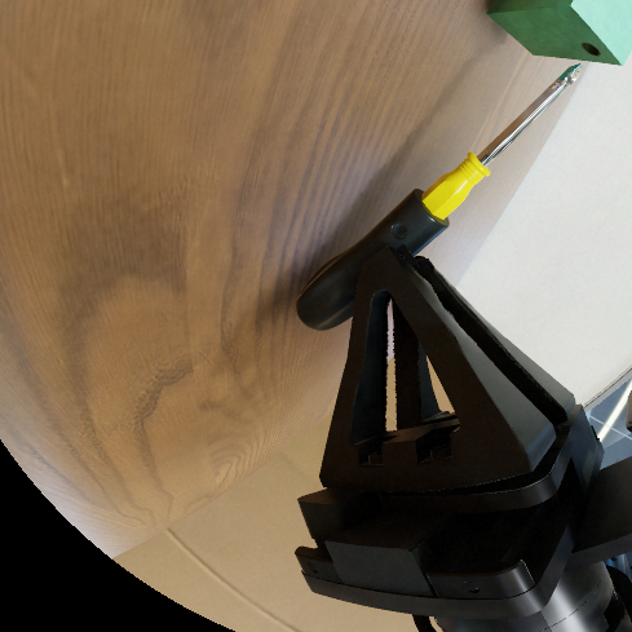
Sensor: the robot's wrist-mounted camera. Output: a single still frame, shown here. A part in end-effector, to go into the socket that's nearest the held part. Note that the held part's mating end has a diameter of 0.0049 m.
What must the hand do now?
Tilt the part's back end 13.9 degrees to the right and 4.5 degrees nearer to the camera, pivoting on its leading end. Then push it straight in.
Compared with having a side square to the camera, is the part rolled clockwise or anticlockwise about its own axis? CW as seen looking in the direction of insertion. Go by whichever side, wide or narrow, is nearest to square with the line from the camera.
clockwise
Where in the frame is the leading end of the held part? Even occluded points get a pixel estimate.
(581, 64)
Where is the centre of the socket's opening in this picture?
(590, 49)
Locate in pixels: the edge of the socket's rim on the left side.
(582, 44)
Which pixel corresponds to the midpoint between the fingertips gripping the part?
(395, 262)
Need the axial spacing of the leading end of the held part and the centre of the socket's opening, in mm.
6.8
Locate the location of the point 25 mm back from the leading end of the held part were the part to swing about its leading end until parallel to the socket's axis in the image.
(543, 126)
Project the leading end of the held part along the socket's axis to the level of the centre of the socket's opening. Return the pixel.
(590, 48)
